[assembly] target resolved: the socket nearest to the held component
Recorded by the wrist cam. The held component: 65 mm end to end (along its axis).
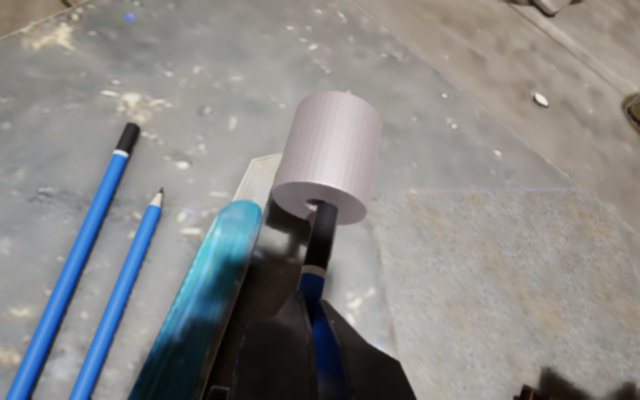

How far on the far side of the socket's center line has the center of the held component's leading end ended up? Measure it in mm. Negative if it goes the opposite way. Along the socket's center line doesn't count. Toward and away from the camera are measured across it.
-8
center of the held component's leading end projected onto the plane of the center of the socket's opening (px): (330, 198)
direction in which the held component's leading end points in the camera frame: [0.20, -0.82, 0.53]
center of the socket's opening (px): (318, 205)
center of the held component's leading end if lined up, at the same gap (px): (317, 212)
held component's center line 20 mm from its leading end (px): (316, 259)
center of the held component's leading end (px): (328, 205)
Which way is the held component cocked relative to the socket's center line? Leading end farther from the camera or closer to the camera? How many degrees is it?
8° farther
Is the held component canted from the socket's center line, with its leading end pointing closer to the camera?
no
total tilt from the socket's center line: 8°
